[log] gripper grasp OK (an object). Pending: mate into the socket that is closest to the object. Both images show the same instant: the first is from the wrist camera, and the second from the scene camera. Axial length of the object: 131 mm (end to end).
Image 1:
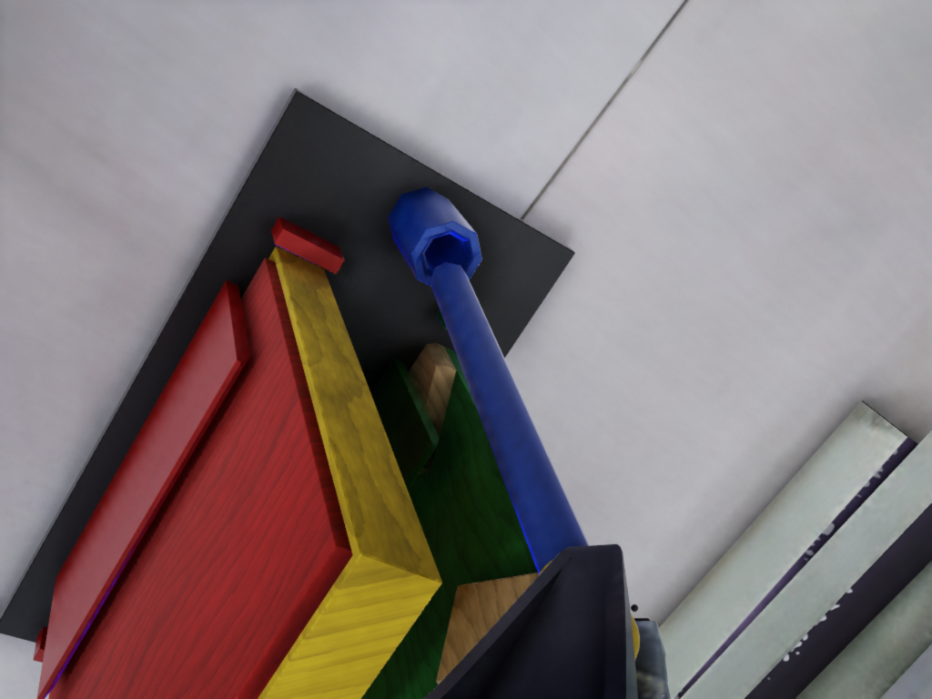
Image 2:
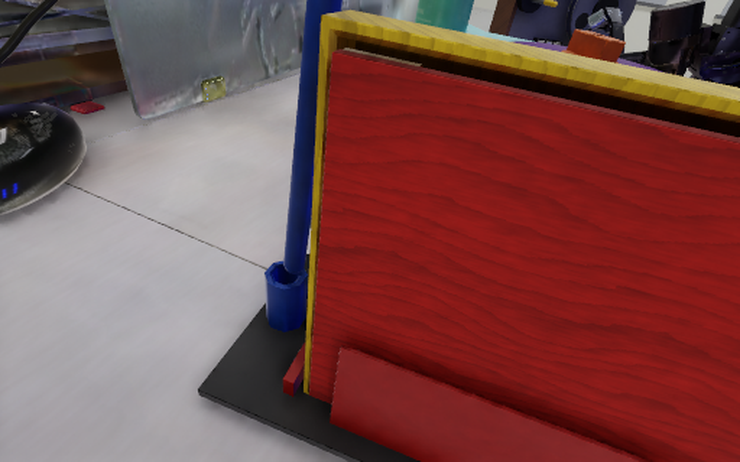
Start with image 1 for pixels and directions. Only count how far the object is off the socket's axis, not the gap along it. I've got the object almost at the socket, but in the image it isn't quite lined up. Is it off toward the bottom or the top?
bottom
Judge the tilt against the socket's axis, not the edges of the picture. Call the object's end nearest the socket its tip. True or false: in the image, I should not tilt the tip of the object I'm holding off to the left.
False
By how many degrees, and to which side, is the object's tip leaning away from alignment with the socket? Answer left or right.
4.0 degrees, right
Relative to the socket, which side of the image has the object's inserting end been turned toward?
Right
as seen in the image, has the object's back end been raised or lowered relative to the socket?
it's been lowered.
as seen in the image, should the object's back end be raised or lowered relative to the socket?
it should be raised.
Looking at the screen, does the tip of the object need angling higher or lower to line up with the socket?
Lower
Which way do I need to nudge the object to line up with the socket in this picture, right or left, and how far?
Right, 1.2 mm
